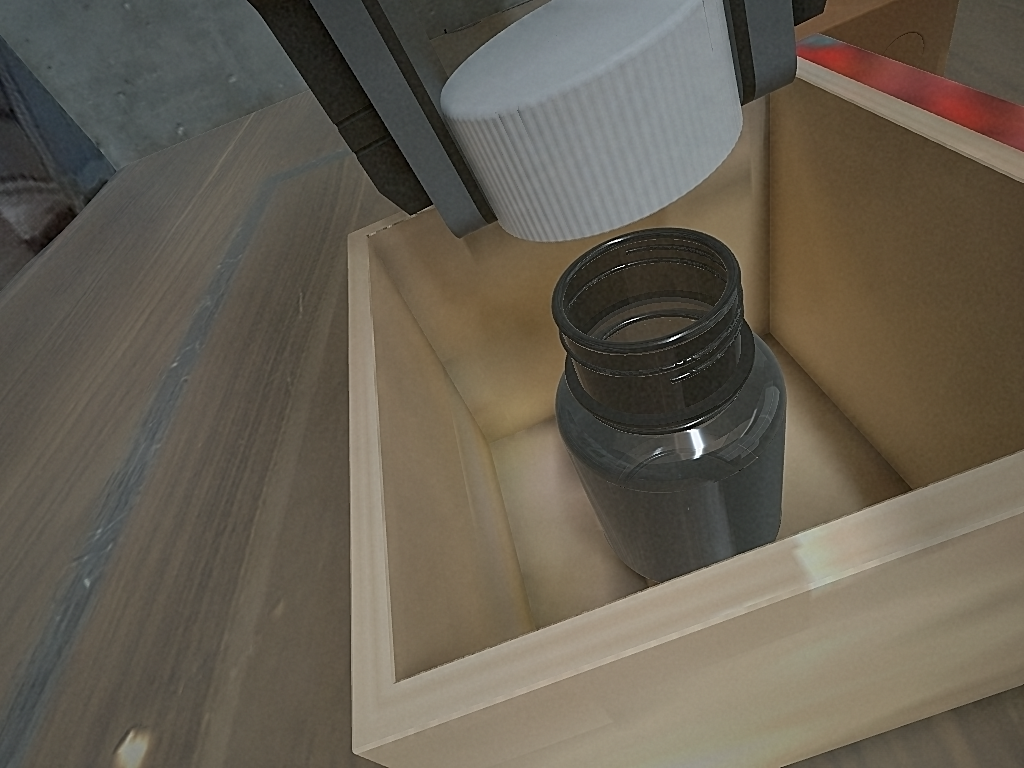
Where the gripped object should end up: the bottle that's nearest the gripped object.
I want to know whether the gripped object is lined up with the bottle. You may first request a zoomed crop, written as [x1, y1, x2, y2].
[370, 0, 860, 490]
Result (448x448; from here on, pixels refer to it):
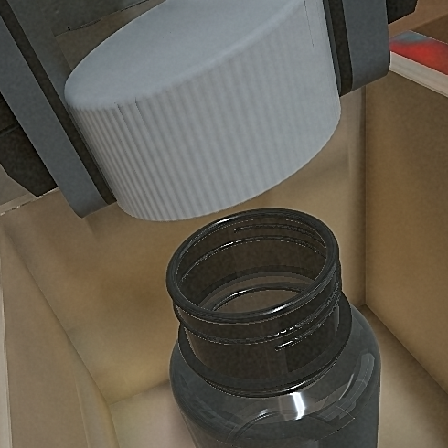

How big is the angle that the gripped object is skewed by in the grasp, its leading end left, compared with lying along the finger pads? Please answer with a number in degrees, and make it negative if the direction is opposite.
0

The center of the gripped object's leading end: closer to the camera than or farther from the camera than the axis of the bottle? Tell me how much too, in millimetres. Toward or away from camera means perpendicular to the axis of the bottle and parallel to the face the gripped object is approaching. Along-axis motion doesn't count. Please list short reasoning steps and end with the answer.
Leading end at (218, 148), bottle at (246, 257)
Gap along the axis ≈ 22.9 mm
Pushed straight on, it lands at (242, 259)
Its miss has a component of 0.9 px closer to the camera
Scale that way ≈ 3.27 px/mm
Offset = 0.9 / 3.27 = 0.3 mm
Answer: Closer, 0.3 mm

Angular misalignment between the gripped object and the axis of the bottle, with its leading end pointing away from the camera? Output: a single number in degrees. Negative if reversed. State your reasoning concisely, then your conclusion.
Leading end at (218, 148)
10 mm back along its center line: (197, 87)
If it were straight, that would be at (205, 85)
The difference has a component of 0.5 px farther from the camera
At about 2.66 px/mm, that's 0.5 / 2.66 = 0.2 mm
Its top leans asin(0.2 / 10) = 1° that way, so its leading end points closer to the camera
Answer: -1

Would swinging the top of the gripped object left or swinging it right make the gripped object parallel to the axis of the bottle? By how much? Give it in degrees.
Right, 7°

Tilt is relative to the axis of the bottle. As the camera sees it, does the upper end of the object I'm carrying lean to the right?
No

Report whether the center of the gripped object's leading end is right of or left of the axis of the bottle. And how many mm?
Left, 0.9 mm
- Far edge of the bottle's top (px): (236, 209)
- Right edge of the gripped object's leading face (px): (337, 99)
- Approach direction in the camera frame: [0.31, 0.65, 0.69]
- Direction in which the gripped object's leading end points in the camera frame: [0.42, 0.64, 0.64]
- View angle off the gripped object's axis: 65°
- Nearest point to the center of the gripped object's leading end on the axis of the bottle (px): (224, 145)
